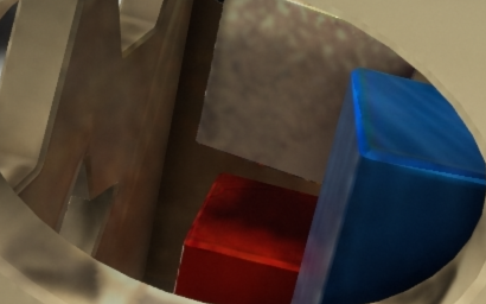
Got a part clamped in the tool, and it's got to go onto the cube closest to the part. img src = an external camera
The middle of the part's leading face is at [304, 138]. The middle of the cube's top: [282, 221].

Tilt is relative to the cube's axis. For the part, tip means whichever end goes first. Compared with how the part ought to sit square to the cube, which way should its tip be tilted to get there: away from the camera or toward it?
Toward it
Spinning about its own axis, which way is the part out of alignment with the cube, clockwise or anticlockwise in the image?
It's out clockwise.
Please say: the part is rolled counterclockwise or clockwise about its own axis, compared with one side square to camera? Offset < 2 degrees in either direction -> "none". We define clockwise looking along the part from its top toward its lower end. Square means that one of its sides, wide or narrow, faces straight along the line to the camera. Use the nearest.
clockwise
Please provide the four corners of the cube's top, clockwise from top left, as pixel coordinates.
[218, 169], [363, 205], [355, 281], [182, 240]
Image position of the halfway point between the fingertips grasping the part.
[338, 22]
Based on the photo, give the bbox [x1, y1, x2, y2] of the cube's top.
[182, 169, 363, 281]
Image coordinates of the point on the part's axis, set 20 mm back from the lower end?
[333, 31]
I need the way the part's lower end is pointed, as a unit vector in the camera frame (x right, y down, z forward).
[-0.30, 0.85, 0.43]
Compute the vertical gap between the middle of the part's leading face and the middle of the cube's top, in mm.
16.7 mm
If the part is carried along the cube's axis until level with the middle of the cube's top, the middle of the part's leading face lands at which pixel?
[283, 221]
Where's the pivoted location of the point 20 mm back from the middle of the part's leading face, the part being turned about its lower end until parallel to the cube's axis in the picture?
[332, 28]
